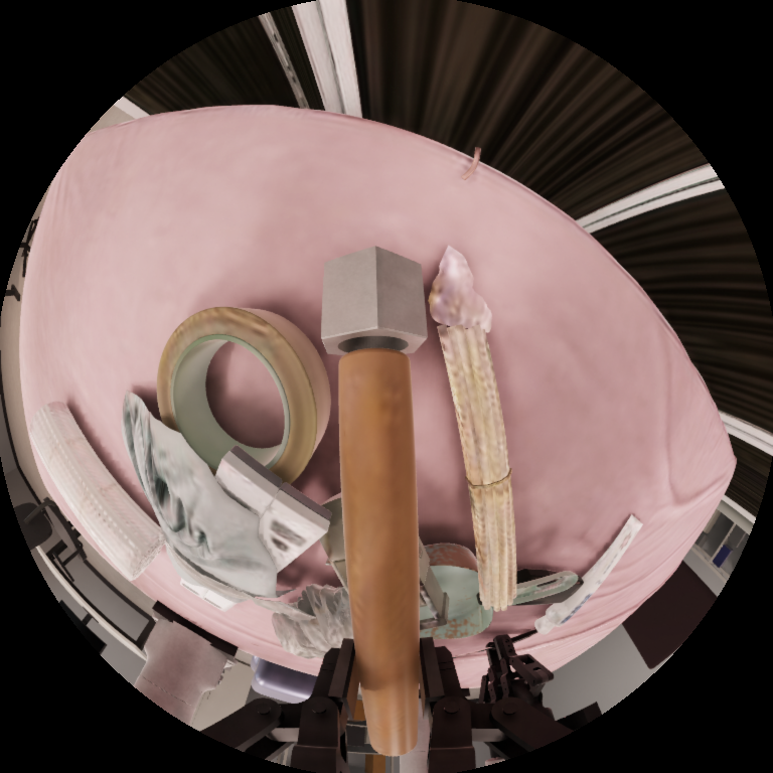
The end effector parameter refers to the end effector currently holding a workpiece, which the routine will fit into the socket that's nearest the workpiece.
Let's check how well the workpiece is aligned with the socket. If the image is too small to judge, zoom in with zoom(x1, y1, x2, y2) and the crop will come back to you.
zoom(210, 190, 590, 570)
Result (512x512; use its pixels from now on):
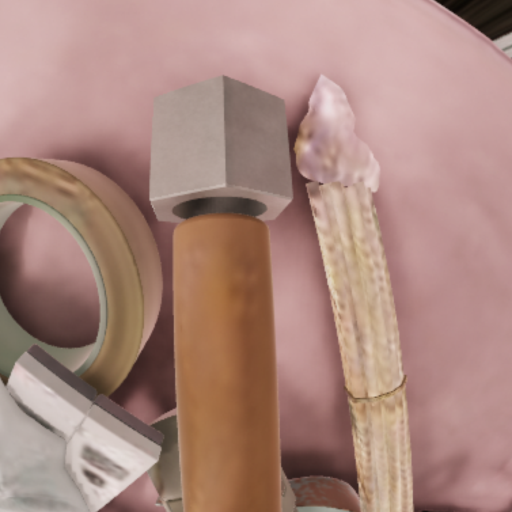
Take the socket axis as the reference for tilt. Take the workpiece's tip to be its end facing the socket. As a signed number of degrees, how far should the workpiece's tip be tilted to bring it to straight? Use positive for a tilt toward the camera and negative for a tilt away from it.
+6°
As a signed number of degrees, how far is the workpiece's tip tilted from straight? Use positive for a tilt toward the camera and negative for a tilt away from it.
-6°
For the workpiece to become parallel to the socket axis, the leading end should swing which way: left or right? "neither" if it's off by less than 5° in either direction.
neither
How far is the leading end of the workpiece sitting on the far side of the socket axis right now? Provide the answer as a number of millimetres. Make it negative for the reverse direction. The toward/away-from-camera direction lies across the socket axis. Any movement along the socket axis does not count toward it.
-2.0
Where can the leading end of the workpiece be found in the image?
(221, 227)
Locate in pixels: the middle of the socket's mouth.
(219, 210)
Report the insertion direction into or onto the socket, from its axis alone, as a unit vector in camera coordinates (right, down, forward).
[-0.04, -0.99, 0.12]
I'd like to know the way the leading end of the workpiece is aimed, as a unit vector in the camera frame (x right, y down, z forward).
[-0.04, -0.97, 0.22]
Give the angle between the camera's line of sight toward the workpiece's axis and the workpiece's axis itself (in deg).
71°
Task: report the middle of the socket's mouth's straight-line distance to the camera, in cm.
10.5 cm
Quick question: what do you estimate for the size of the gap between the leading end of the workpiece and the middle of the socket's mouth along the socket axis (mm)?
5.5 mm
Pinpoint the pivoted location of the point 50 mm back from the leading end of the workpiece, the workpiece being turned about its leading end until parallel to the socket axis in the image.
(227, 407)
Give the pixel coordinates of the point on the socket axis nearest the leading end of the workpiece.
(220, 229)
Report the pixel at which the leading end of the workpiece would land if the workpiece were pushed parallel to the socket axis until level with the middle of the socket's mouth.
(220, 208)
